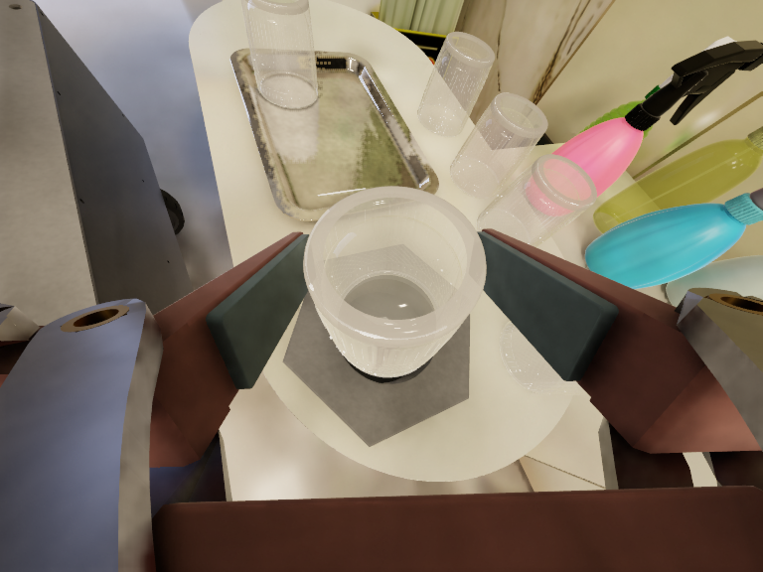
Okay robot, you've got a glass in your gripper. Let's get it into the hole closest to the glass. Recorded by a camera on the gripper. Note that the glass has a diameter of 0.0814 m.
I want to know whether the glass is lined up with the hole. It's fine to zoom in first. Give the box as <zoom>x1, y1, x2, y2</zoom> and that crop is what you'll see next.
<zoom>230, 180, 520, 470</zoom>
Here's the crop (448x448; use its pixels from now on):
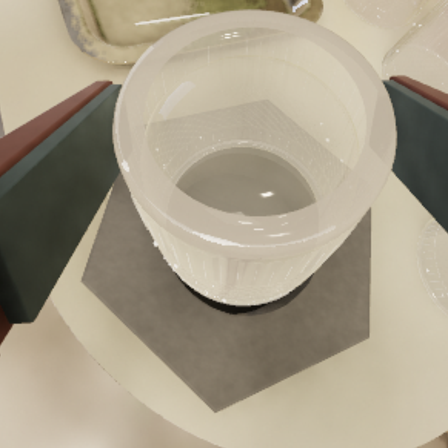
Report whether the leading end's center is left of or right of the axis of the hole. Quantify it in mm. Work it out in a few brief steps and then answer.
Leading end at (242, 215), hole at (246, 227)
Gap along the axis ≈ 9.9 mm
Pushed straight in, it lands at (238, 219)
Its miss has a component of 8.0 px left
Scale that way ≈ 1.92 px/mm
Offset = 8.0 / 1.92 = 4.2 mm
Answer: 4.2 mm left
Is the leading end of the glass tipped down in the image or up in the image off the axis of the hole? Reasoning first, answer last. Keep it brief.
Leading end at (242, 215)
50 mm back along its center line: (246, 176)
If it were straight, that would be at (274, 182)
The difference has a component of 5.1 px up in the image
At about 2.67 px/mm, that's 5.1 / 2.67 = 1.9 mm
Its back end leans asin(1.9 / 50) = 2° that way, so its leading end points down in the image
Answer: Down
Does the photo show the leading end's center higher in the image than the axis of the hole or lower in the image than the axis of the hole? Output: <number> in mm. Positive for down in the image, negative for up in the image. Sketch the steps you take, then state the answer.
Leading end at (242, 215), hole at (246, 227)
Gap along the axis ≈ 9.9 mm
Pushed straight in, it lands at (238, 219)
Its miss has a component of 7.1 px up in the image
Scale that way ≈ 1.94 px/mm
Offset = 7.1 / 1.94 = 3.7 mm
Answer: -3.7
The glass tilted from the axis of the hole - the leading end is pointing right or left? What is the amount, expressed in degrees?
11 degrees right
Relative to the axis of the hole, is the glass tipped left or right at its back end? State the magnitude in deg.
11 degrees left
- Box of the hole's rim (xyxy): [163, 153, 322, 314]
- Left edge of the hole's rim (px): (163, 223)
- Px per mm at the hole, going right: 1.9
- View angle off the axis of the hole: 18 degrees
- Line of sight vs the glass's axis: 16 degrees
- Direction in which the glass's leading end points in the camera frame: [-0.01, 0.41, 0.91]
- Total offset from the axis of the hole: 5.5 mm
